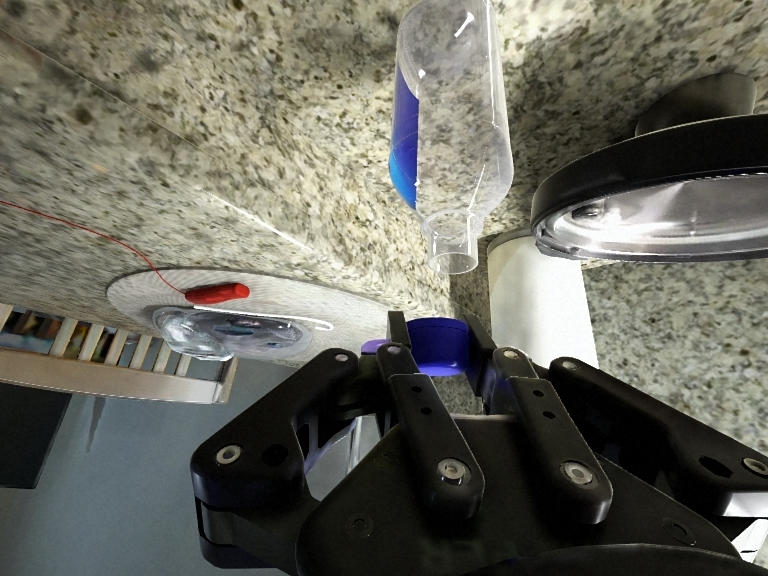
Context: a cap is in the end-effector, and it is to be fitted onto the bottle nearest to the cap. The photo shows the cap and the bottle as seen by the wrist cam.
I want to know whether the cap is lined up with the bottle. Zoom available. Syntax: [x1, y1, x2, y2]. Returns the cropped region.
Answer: [310, 240, 510, 440]
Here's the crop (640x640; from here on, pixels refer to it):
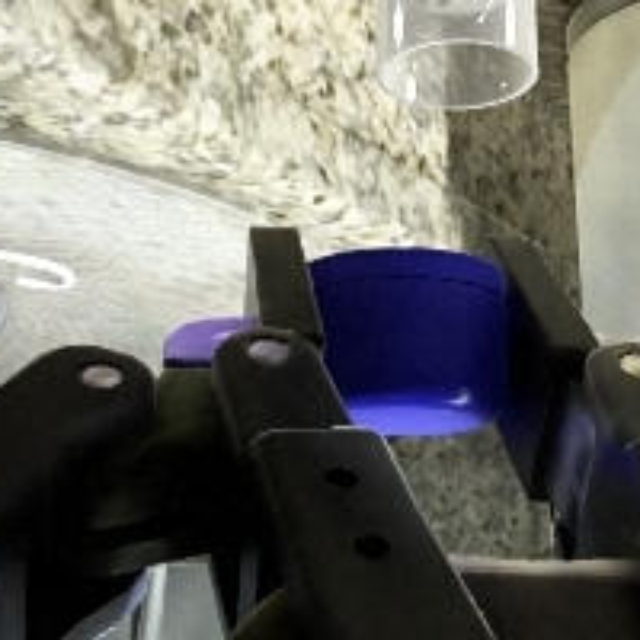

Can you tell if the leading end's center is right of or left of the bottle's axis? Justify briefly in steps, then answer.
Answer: Leading end at (396, 278), bottle at (455, 75)
Gap along the axis ≈ 35.6 mm
Pushed straight on, it lands at (397, 55)
Its miss has a component of 58.3 px left
Scale that way ≈ 6.52 px/mm
Offset = 58.3 / 6.52 = 8.9 mm
Answer: Left

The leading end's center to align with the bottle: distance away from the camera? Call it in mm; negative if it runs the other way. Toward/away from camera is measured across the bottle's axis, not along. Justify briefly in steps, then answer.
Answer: Leading end at (396, 278), bottle at (455, 75)
Gap along the axis ≈ 35.6 mm
Pushed straight on, it lands at (397, 55)
Its miss has a component of 21.1 px towards the camera
Scale that way ≈ 2.99 px/mm
Offset = 21.1 / 2.99 = 7.1 mm
Answer: +7.1

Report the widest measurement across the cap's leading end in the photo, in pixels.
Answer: 214

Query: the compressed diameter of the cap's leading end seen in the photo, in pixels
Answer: 61

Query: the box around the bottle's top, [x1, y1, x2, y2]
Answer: [375, 36, 537, 109]

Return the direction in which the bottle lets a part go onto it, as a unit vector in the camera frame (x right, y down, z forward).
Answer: [0.06, -0.92, 0.39]

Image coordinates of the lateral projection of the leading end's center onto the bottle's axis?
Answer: (459, 293)

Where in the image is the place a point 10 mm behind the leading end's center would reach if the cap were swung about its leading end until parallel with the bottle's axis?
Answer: (396, 348)
